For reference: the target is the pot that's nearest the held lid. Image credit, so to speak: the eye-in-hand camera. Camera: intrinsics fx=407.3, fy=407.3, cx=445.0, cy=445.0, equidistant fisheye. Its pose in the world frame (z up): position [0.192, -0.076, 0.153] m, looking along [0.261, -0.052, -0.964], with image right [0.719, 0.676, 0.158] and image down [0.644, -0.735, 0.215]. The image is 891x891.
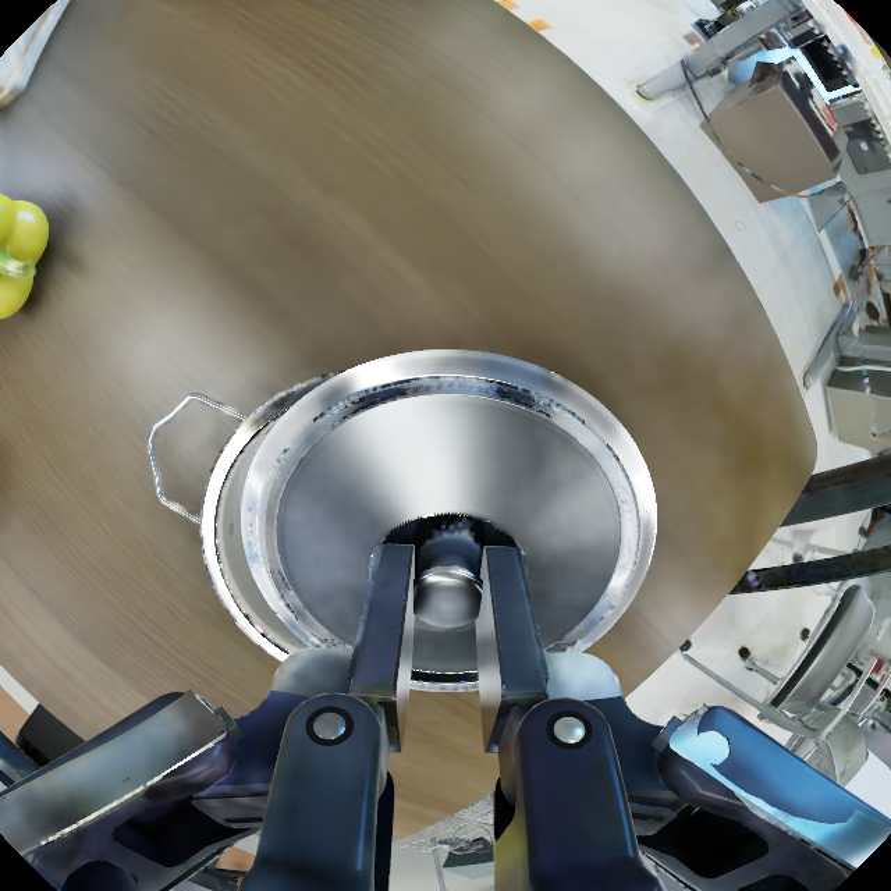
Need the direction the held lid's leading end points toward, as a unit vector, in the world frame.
[0.01, 0.24, -0.97]

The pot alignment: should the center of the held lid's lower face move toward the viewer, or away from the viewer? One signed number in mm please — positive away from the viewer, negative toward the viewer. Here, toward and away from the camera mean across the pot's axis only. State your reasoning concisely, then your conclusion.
Leading end at (448, 567), pot at (376, 560)
Gap along the axis ≈ 16.3 mm
Pushed straight on, it lands at (438, 537)
Its miss has a component of 12.9 px toward the viewer
Scale that way ≈ 3.32 px/mm
Offset = 12.9 / 3.32 = 3.9 mm
Answer: 3.9

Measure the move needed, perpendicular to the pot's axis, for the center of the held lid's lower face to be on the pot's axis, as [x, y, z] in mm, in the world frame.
[-8.4, -15.6, 0.0]

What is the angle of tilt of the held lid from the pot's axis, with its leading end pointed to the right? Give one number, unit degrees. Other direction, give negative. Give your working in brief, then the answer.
Leading end at (448, 567)
10 mm back along its center line: (447, 597)
If it were straight, that would be at (456, 590)
The difference has a component of 8.9 px to the left
At about 4.79 px/mm, that's 8.9 / 4.79 = 1.9 mm
Its tail end leans asin(1.9 / 10) = 11° that way, so its leading end points to the right
Answer: 11

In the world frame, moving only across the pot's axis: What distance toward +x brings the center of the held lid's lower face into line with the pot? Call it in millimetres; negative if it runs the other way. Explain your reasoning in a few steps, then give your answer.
Move to the right ≈ -17.3 mm, along [0.65, 0.76, 0.00]
Move away from the viewer ≈ 3.9 mm, along [0.76, -0.65, 0.00]
x: -17.3 × 0.65 + 3.9 × 0.76 = -8.3 mm
Answer: -8.3

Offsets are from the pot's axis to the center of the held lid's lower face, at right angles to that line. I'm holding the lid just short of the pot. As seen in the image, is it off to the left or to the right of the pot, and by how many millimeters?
To the right, 17.3 mm

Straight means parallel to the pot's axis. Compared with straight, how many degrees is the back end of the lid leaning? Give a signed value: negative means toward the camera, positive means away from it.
+9°
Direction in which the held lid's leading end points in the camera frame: [0.01, -0.38, 0.93]
